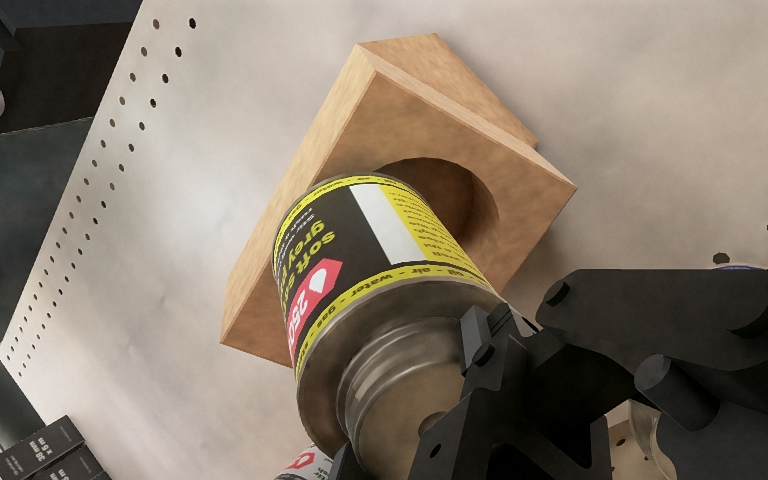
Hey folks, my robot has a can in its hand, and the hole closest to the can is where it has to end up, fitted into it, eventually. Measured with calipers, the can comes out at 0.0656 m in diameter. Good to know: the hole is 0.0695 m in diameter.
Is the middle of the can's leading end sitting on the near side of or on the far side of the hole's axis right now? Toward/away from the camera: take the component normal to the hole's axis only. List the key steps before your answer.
Leading end at (357, 251), hole at (416, 240)
Gap along the axis ≈ 6.0 mm
Pushed straight in, it lands at (355, 244)
Its miss has a component of 16.5 px to the near side
Scale that way ≈ 2.2 px/mm
Offset = 16.5 / 2.2 = 7.5 mm
Answer: Near side
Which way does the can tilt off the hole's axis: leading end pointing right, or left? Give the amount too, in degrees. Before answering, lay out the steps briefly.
Leading end at (357, 251)
50 mm back along its center line: (390, 323)
If it were straight, that would be at (377, 327)
The difference has a component of 13.4 px right
At about 3.19 px/mm, that's 13.4 / 3.19 = 4.2 mm
Its rear end leans asin(4.2 / 50) = 5° that way, so its leading end points left
Answer: Left, 5°
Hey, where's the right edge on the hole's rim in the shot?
(498, 210)
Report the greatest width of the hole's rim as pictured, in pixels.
174 px
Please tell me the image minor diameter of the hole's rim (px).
150 px
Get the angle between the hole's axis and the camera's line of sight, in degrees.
30°
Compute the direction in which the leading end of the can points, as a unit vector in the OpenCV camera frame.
[-0.25, -0.44, 0.87]
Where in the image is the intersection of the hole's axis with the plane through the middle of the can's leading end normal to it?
(419, 247)
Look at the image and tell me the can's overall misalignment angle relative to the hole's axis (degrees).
5°
